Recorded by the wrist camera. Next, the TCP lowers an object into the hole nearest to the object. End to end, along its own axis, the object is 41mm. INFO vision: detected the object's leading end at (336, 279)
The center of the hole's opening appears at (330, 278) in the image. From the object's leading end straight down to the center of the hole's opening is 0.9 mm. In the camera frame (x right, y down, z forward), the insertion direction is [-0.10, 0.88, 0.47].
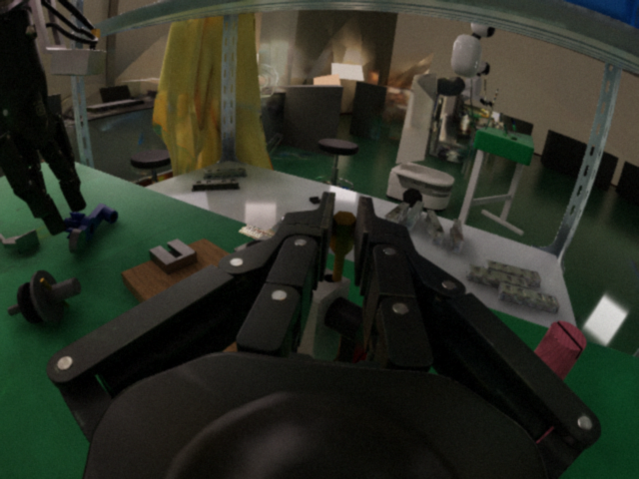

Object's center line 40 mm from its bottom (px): (344, 219)
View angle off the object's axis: 42°
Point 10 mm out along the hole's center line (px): (332, 262)
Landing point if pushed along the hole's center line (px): (336, 280)
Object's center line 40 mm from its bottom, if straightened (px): (347, 209)
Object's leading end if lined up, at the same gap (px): (330, 276)
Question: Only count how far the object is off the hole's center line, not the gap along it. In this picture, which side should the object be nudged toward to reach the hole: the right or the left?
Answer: It should be nudged toward the left.
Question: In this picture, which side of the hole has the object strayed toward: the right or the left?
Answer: It has strayed toward the right.
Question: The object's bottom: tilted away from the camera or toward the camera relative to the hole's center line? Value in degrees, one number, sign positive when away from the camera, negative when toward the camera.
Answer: 14
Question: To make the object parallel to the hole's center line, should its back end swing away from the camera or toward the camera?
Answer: Away
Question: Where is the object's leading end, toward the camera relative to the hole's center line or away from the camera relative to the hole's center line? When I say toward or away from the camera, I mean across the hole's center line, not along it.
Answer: Toward
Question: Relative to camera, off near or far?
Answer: Near
